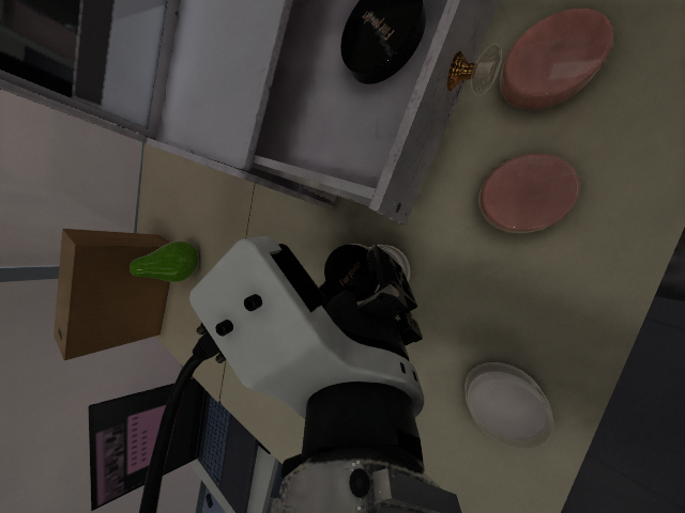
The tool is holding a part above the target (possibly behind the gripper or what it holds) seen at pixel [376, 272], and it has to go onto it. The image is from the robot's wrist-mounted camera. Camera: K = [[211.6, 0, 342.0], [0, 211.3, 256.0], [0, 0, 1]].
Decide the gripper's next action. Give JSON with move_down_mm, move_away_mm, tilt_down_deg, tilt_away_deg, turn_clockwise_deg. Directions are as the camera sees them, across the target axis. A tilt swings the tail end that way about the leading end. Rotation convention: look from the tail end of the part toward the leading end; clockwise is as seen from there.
{"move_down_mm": 4.8, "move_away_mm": -18.7, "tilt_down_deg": -7, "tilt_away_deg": 6, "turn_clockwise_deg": 0}
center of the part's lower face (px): [354, 271]
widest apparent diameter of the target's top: 52 px
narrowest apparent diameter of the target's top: 49 px
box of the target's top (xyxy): [352, 246, 403, 298]
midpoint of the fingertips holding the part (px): [351, 264]
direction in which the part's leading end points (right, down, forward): [0.36, -0.10, 0.93]
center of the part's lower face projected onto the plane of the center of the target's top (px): [357, 270]
